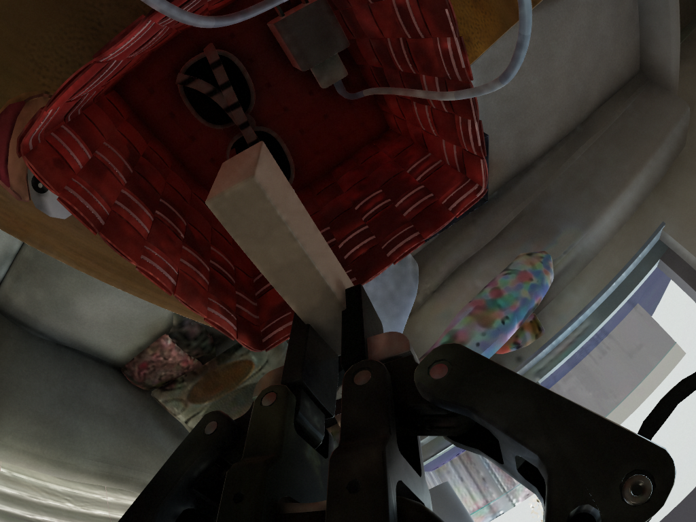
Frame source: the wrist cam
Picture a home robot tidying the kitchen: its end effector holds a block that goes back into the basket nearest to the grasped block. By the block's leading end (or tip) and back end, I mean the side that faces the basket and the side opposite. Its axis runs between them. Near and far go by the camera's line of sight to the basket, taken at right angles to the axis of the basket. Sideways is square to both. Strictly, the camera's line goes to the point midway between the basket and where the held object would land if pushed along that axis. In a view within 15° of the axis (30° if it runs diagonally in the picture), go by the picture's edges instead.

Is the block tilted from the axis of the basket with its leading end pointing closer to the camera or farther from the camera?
farther
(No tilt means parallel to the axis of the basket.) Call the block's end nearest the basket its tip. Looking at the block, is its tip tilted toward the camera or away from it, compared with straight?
away
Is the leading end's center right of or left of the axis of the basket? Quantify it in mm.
14 mm left
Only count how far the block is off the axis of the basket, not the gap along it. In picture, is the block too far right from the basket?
No
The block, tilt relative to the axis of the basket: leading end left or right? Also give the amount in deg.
13.7° right
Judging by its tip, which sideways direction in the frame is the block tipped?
Right
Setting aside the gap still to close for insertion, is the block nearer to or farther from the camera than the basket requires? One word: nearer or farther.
farther
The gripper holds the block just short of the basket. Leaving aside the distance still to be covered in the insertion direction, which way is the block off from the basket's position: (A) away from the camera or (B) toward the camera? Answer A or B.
A
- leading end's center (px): (300, 239)
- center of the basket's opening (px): (300, 155)
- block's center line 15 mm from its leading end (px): (301, 267)
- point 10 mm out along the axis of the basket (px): (308, 167)
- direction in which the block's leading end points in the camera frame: [-0.12, -0.63, 0.76]
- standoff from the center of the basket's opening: 8 mm
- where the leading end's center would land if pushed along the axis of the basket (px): (294, 226)
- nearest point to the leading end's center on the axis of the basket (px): (307, 165)
